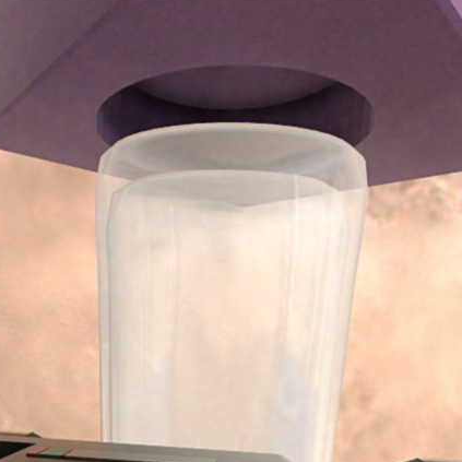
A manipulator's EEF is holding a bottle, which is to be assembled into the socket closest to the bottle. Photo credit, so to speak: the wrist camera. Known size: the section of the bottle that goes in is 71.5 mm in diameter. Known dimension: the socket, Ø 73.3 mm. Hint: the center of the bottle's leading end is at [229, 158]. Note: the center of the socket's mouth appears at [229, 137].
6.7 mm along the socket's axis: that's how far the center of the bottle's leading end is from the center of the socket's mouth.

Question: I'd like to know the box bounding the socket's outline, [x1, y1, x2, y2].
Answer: [95, 65, 375, 174]
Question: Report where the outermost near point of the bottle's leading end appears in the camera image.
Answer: [230, 119]
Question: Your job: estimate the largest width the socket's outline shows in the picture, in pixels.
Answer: 280
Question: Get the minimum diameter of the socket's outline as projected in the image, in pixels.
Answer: 109
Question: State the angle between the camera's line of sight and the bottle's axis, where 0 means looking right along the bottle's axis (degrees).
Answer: 78
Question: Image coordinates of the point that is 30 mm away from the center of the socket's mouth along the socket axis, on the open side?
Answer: [224, 247]
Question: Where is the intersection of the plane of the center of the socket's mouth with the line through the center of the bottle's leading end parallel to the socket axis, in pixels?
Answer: [230, 132]
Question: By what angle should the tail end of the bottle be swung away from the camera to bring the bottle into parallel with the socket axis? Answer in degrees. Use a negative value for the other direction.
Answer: -5
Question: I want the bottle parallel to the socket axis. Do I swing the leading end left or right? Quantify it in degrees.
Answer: 1° left
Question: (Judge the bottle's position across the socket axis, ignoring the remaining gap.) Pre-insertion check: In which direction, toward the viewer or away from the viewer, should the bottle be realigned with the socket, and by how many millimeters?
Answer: Away from the viewer, 4 mm
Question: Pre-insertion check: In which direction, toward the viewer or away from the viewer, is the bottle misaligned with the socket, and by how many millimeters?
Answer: Toward the viewer, 4 mm
